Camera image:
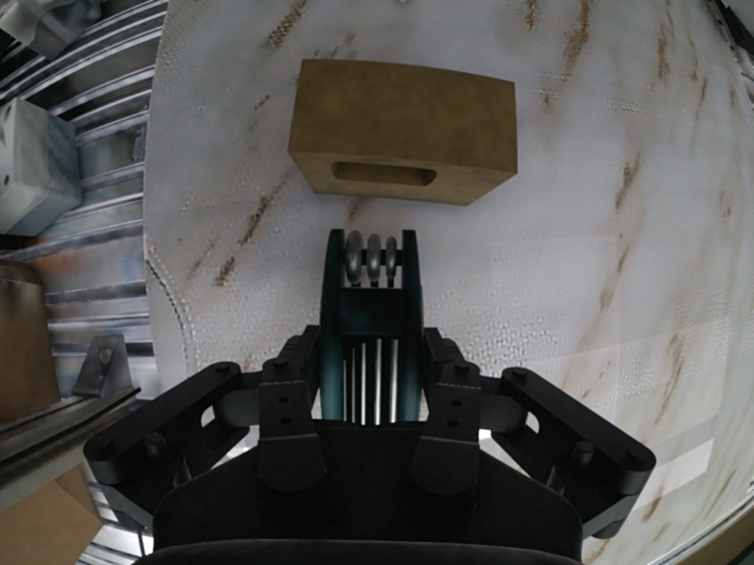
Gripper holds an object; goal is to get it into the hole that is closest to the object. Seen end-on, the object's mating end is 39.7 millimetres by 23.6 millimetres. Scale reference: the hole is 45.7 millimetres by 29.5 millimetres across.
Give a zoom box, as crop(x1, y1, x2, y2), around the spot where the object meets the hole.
crop(120, 40, 570, 490)
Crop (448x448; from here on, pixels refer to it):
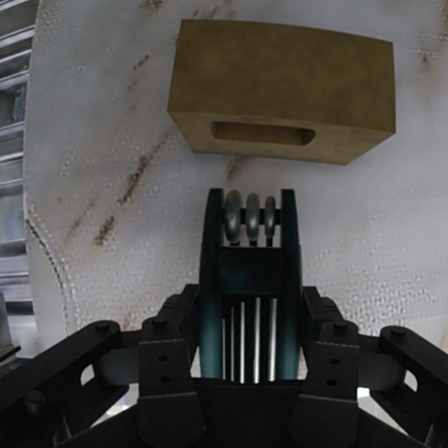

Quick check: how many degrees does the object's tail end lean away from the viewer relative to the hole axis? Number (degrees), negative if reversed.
0

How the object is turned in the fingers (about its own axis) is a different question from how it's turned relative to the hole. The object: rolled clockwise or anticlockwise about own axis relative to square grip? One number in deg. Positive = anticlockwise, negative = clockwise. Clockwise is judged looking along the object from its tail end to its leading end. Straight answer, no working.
2

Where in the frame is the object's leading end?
(252, 188)

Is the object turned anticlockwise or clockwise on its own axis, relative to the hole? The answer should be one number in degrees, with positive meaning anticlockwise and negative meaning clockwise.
3

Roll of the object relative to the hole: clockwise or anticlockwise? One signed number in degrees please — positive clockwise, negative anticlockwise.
-3

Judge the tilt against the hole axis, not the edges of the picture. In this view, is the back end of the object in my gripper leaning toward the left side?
No

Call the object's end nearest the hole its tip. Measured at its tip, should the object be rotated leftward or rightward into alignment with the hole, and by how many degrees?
Rightward, 3°

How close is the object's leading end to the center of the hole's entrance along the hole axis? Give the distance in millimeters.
26 mm

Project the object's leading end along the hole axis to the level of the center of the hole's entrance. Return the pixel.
(256, 127)

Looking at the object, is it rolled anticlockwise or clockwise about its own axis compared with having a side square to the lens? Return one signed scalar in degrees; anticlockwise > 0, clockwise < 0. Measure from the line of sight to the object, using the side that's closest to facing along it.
2

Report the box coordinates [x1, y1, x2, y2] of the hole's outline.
[207, 120, 319, 146]

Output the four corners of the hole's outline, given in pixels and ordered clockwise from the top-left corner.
(207, 120), (319, 129), (307, 146), (213, 139)

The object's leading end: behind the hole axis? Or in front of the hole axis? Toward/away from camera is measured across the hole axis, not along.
In front

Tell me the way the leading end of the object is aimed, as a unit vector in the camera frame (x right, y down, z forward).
[0.02, -1.00, -0.03]
